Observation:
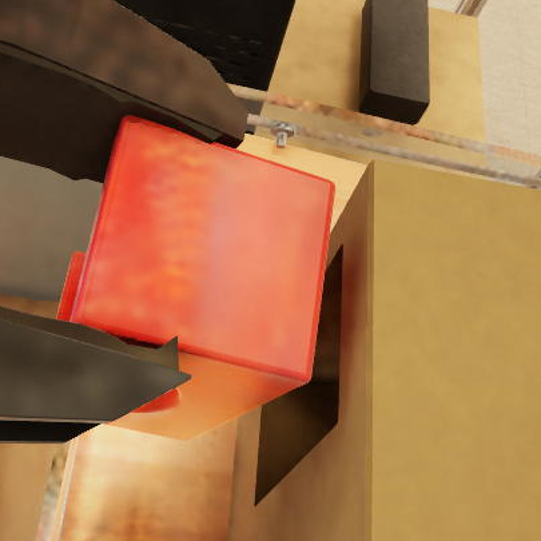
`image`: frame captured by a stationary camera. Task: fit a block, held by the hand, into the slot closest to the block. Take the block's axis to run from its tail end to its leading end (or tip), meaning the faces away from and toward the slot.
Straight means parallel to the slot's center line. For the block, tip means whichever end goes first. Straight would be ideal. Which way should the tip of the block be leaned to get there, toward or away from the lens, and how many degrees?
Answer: Toward the lens, 8°
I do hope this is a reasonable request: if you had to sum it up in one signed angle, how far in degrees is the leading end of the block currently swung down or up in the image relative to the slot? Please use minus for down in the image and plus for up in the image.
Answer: -5°
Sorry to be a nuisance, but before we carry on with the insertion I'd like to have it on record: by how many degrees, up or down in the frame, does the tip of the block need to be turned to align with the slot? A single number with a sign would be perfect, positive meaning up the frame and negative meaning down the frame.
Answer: +5°
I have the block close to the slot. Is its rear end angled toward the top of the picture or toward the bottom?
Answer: Top
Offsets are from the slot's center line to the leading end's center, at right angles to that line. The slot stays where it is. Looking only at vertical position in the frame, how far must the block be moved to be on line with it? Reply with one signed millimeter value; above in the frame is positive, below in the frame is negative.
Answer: -9 mm
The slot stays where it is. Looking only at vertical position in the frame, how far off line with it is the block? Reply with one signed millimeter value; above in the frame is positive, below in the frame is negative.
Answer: +9 mm
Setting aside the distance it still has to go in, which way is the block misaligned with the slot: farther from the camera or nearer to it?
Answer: Nearer
